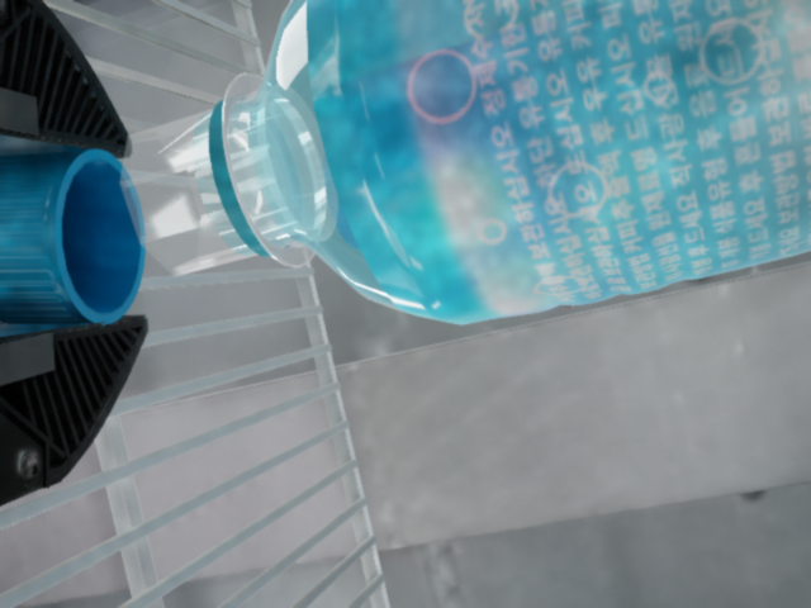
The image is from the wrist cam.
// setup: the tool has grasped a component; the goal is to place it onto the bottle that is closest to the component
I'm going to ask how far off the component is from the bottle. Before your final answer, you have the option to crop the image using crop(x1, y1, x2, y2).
crop(0, 80, 350, 430)
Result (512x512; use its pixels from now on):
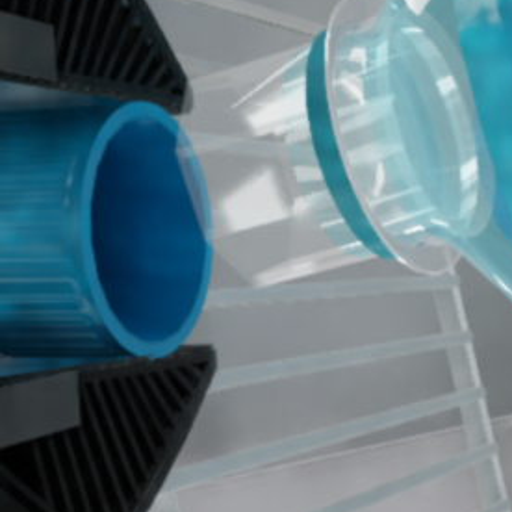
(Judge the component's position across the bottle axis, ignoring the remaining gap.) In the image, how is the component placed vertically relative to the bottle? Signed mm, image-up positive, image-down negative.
-3 mm
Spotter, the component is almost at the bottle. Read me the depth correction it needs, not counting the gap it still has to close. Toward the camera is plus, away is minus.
+5 mm
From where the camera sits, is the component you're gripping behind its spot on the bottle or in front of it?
Behind
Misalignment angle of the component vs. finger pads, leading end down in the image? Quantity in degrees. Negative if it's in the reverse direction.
0.5
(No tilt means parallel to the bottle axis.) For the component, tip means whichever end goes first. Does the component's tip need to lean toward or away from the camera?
It needs to lean toward the camera.
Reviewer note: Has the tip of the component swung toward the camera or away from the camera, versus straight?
The tip has swung 3.0° away from the camera.
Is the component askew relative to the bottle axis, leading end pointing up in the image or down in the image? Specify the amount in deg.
Down, 12.5°
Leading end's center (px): (153, 230)
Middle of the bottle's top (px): (242, 180)
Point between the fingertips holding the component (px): (112, 232)
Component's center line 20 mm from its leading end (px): (7, 236)
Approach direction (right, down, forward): [0.93, -0.22, -0.29]
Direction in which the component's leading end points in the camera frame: [0.98, -0.02, -0.20]
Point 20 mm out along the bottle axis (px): (99, 221)
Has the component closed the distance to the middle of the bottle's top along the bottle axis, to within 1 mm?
No
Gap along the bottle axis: 16 mm
